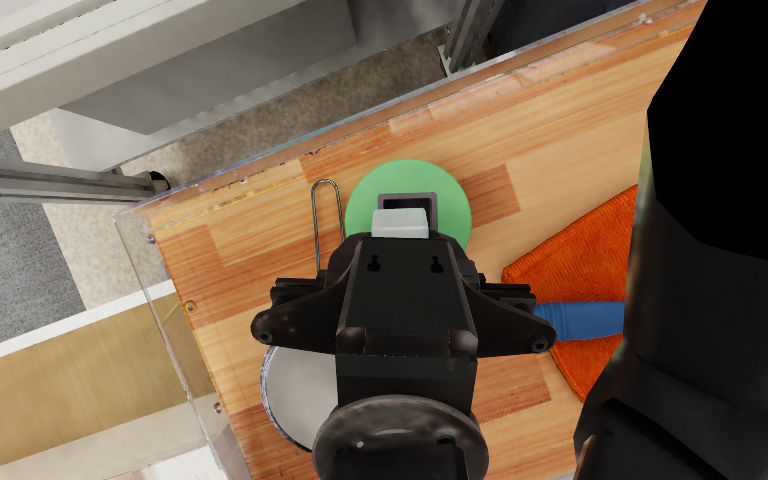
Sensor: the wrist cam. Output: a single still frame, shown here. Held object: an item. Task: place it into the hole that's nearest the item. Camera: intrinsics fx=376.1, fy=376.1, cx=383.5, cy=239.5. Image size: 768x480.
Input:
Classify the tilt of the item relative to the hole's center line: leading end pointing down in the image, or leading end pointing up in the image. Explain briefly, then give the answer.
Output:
Leading end at (399, 231)
10 mm back along its center line: (400, 239)
If it were straight, that would be at (400, 232)
The difference has a component of 7.9 px down in the image
At about 2.12 px/mm, that's 7.9 / 2.12 = 3.7 mm
Its rear end leans asin(3.7 / 10) = 22° that way, so its leading end points up in the image
=> up

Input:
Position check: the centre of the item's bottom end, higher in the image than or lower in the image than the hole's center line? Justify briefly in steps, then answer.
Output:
Leading end at (399, 231), hole at (407, 222)
Gap along the axis ≈ 16.9 mm
Pushed straight in, it lands at (399, 229)
Its miss has a component of 6.8 px down in the image
Scale that way ≈ 1.85 px/mm
Offset = 6.8 / 1.85 = 3.7 mm
=> lower

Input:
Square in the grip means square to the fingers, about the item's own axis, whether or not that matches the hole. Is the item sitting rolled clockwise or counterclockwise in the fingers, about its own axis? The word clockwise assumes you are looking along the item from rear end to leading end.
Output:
counterclockwise

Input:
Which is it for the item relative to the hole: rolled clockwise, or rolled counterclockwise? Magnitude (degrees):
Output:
counterclockwise, 1°

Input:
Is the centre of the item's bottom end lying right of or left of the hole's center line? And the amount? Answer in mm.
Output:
left, 4.4 mm

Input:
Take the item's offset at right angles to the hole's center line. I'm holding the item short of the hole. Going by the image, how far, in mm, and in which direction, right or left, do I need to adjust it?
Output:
4.4 mm, right
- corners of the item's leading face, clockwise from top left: (373, 208), (425, 206), (425, 252), (376, 253)
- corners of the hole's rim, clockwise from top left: (382, 199), (431, 197), (432, 246), (384, 247)
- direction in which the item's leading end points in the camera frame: [0.03, -0.44, 0.90]
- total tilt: 22°
